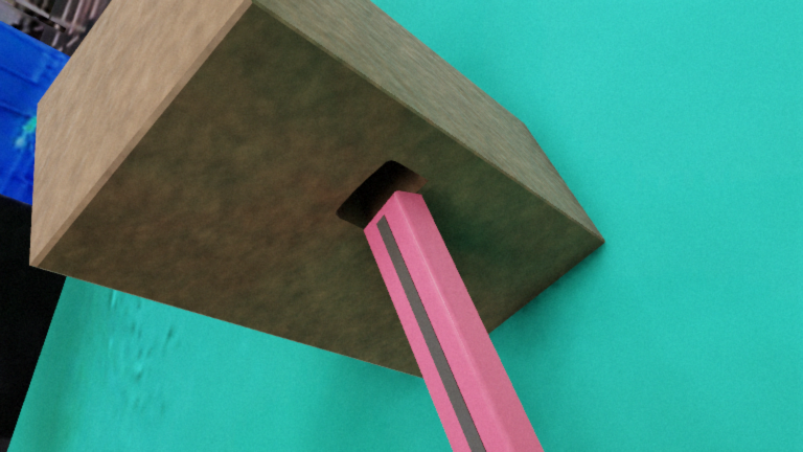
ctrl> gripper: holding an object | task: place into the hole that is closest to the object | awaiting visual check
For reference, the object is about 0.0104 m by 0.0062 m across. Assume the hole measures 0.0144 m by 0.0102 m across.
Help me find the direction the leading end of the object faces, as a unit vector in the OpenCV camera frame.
[-0.34, -0.77, 0.54]

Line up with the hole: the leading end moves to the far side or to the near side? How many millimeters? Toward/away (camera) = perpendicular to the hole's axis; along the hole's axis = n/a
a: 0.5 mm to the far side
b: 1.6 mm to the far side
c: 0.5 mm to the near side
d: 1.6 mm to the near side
d

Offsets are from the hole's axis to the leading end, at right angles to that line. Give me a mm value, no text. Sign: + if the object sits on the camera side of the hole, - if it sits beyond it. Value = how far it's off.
-1.6

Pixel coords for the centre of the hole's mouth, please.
(380, 197)

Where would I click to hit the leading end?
(390, 212)

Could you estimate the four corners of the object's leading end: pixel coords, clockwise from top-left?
(393, 189), (421, 194), (388, 233), (361, 229)

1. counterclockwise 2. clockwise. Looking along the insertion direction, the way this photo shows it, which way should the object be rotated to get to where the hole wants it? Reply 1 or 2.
2

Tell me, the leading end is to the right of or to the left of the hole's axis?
right

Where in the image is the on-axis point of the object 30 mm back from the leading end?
(459, 368)

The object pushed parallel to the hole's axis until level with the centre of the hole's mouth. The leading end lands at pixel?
(386, 201)

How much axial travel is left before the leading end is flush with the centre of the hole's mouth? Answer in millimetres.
2.7 mm

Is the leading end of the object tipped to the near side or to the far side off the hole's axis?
near side

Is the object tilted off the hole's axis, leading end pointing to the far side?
no
